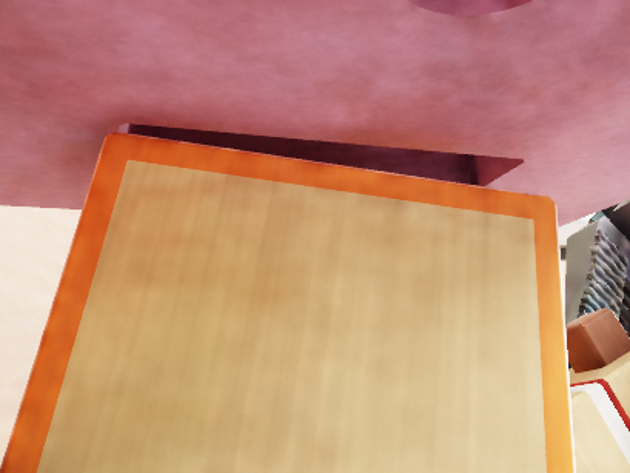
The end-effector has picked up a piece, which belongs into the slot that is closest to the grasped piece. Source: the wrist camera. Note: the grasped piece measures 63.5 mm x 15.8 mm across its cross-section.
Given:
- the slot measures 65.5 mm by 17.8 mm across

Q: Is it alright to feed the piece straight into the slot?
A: Not yet. Tilt the piece's back end 7 degrees to the right, pivoting on its leading end. Roll it 9 degrees clockwise, as seen from its back end. Shift the piece 8.2 mm away from the viewer. Then slide it straight in.
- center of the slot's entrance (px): (327, 162)
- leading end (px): (331, 180)
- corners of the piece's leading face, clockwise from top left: (105, 127), (559, 195), (513, 223), (127, 167)
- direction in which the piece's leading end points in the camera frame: [0.11, -0.88, 0.45]
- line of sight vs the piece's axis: 71 degrees
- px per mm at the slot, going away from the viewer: 2.1
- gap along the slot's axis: 5.9 mm
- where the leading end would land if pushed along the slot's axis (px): (330, 144)
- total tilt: 7 degrees
